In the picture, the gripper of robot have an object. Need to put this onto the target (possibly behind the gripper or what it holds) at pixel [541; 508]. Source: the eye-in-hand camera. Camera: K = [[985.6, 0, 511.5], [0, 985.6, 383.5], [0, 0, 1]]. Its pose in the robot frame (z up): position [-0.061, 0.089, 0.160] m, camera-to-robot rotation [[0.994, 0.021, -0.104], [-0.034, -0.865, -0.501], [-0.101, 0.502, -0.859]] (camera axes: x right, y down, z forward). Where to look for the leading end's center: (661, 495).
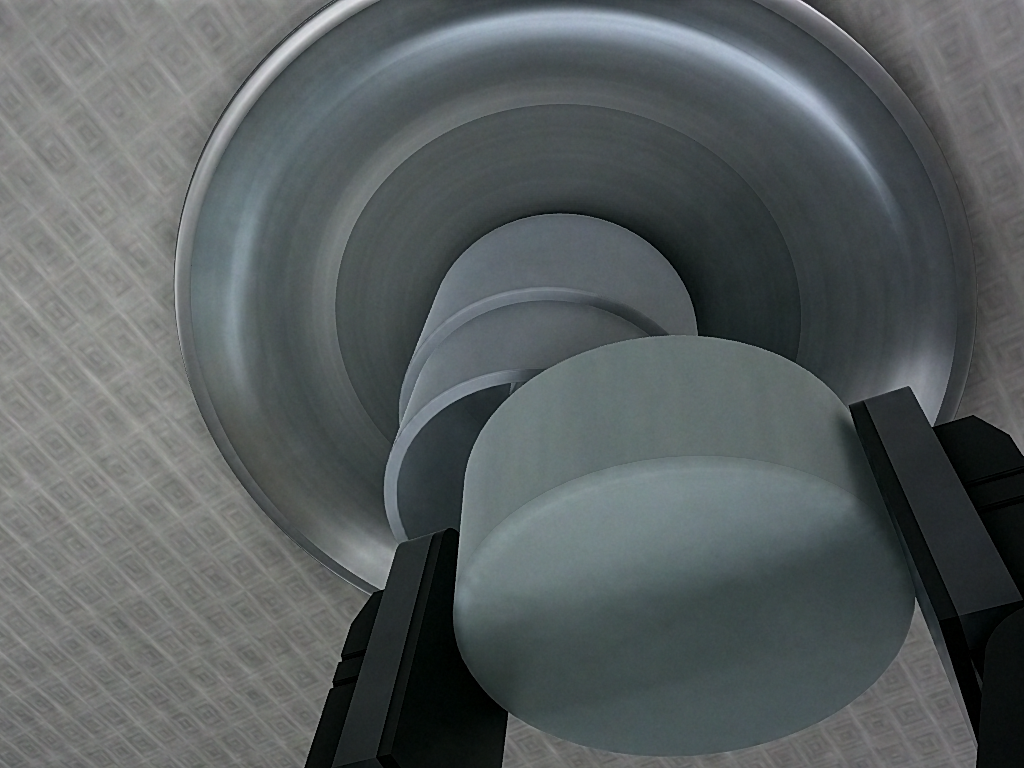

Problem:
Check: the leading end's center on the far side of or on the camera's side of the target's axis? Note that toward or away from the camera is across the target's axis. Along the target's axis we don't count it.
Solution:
Camera's side
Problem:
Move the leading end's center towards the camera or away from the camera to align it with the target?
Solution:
Away
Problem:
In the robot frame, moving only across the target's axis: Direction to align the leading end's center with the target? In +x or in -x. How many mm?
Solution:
16.2 mm -x
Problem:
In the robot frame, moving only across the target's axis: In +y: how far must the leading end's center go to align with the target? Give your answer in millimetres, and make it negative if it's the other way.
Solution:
-6.8
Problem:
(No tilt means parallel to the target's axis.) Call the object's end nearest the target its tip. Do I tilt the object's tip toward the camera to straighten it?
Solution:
No.
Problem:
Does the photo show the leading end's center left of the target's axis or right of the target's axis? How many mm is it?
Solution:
16.1 mm right
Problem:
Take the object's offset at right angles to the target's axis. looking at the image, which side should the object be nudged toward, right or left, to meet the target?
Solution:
left
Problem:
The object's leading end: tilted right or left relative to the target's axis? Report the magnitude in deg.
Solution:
4° left
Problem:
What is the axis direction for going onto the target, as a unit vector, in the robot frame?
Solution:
[0.00, 0.00, -1.00]
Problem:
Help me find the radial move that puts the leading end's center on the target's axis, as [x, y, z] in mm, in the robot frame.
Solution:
[-16.2, -6.8, 0.0]
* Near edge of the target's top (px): (542, 368)
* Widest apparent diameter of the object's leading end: 403 px
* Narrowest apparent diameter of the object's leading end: 285 px
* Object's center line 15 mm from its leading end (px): (674, 585)
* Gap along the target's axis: 5.2 mm
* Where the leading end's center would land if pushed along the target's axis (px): (660, 472)
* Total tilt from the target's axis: 9°
